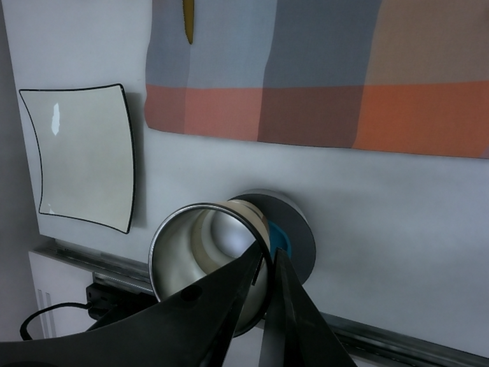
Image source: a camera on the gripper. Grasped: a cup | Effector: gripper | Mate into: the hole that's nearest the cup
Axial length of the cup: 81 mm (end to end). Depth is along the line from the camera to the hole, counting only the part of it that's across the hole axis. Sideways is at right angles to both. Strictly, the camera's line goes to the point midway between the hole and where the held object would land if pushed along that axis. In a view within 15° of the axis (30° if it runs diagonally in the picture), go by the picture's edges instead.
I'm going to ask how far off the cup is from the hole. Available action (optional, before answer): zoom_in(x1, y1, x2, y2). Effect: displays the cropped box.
zoom_in(150, 100, 360, 310)
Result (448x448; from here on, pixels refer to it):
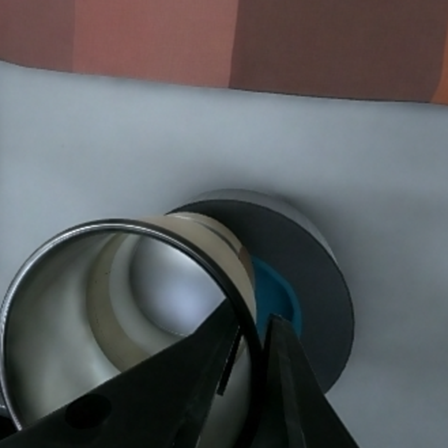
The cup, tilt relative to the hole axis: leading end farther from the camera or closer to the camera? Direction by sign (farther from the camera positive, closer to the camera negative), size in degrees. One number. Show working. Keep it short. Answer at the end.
Leading end at (188, 275)
50 mm back along its center line: (155, 316)
If it were straight, that would be at (150, 333)
The difference has a component of 16.8 px closer to the camera
At about 2.35 px/mm, that's 16.8 / 2.35 = 7.1 mm
Its back end leans asin(7.1 / 50) = 8° that way, so its leading end points farther from the camera
Final answer: 8
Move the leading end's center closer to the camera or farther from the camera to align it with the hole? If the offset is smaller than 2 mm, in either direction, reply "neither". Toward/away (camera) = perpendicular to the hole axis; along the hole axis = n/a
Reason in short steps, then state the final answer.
Leading end at (188, 275), hole at (225, 315)
Gap along the axis ≈ 5.3 mm
Pushed straight in, it lands at (190, 271)
Its miss has a component of 23.8 px closer to the camera
Scale that way ≈ 1.67 px/mm
Offset = 23.8 / 1.67 = 14.3 mm
Final answer: Farther
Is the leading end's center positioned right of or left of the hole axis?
Left
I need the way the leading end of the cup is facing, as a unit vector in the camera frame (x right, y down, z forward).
[0.20, 0.01, 0.98]
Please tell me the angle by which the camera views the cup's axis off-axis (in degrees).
22 degrees
